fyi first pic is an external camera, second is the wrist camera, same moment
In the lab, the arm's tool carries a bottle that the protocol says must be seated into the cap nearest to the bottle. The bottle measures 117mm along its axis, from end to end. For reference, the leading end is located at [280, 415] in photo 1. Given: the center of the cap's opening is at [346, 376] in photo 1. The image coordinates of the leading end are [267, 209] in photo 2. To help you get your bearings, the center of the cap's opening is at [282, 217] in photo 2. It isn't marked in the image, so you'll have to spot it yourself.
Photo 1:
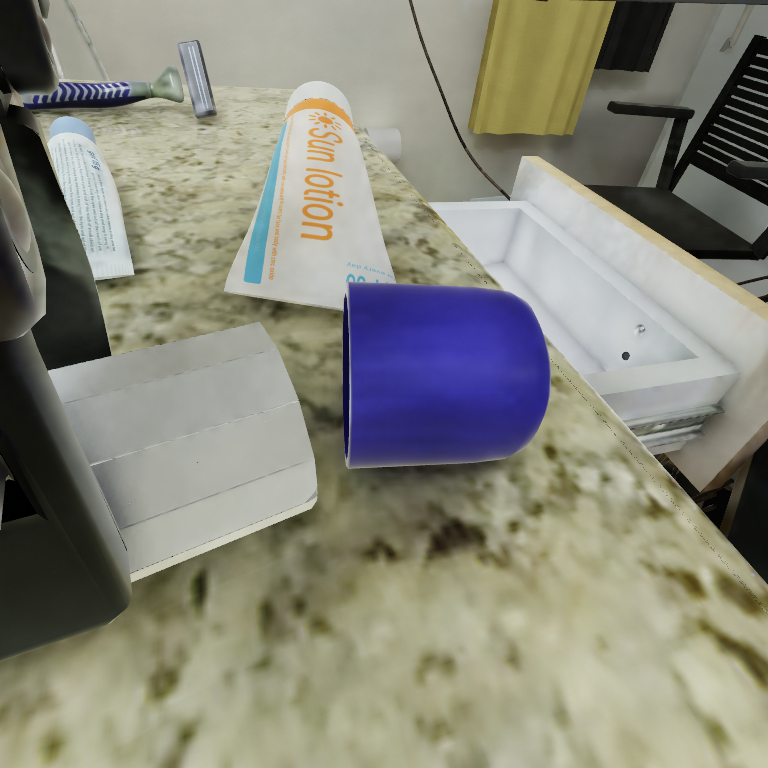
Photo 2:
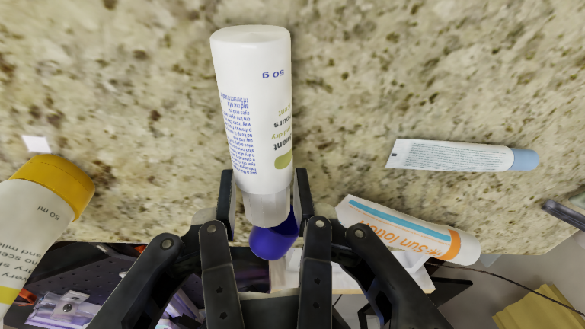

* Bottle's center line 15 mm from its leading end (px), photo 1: [188, 444]
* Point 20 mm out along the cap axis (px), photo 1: [246, 376]
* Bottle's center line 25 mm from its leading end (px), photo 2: [265, 184]
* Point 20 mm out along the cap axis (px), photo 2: [292, 200]
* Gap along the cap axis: 11.7 mm
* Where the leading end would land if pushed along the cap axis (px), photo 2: [262, 219]
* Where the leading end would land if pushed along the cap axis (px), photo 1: [350, 414]
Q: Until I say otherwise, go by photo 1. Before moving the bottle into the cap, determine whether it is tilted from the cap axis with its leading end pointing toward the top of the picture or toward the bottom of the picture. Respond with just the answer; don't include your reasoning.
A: Up
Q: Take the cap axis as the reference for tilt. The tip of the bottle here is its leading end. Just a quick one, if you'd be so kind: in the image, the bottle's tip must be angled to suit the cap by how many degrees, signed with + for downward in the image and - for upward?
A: +17°
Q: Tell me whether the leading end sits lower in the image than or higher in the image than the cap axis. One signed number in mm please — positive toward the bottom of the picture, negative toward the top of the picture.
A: 7.2
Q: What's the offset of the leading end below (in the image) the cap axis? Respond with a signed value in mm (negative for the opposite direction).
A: 7.2
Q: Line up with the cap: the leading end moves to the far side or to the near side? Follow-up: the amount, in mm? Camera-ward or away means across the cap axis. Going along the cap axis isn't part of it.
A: 16.8 mm to the far side
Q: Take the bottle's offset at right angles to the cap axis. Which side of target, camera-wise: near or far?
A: Near.
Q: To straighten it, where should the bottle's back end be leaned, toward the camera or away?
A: It should be leaned away from the camera.
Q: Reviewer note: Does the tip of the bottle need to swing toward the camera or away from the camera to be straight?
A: The tip needs to swing 17° toward the camera.
